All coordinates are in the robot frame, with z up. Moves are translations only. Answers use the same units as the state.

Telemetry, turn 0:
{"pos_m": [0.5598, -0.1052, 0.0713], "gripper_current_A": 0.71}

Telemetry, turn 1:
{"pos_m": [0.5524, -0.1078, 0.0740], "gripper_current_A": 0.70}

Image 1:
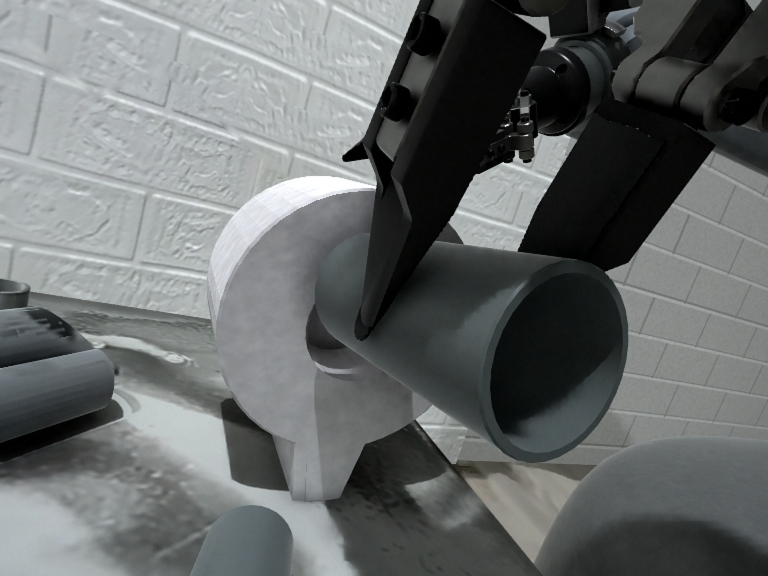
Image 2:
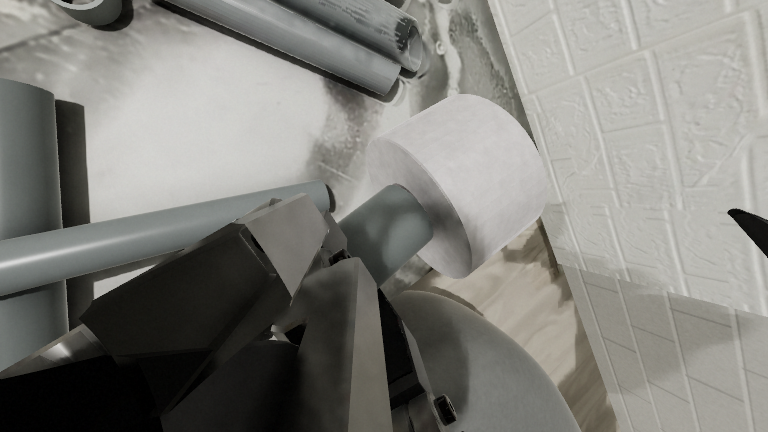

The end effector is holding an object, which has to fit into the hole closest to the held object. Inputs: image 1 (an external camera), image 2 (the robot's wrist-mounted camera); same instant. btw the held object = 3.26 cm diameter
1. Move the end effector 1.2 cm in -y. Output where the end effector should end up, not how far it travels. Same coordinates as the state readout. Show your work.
Now at [0.5524, -0.1078, 0.0740]
Move by [0.0000, -0.0120, 0.0000]
x: 0.5524 + 0.0000 = 0.5524
y: -0.1078 - 0.0120 = -0.1198
z: 0.0740 + 0.0000 = 0.0740
Final answer: [0.5524, -0.1198, 0.0740]
